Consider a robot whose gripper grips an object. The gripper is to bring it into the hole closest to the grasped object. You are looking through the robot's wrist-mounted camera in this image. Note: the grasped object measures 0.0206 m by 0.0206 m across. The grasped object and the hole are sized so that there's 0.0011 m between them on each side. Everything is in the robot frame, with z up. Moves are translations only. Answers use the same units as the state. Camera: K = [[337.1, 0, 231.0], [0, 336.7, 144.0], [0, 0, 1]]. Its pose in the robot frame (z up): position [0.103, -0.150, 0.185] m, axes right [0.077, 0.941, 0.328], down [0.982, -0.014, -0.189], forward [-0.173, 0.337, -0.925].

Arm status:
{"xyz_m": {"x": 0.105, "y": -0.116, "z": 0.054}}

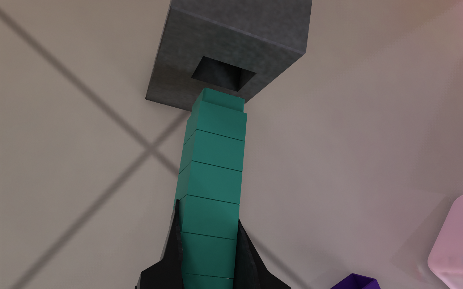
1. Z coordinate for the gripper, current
0.054

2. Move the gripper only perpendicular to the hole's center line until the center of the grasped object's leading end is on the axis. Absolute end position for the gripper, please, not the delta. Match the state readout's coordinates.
{"x": 0.104, "y": -0.118, "z": 0.063}
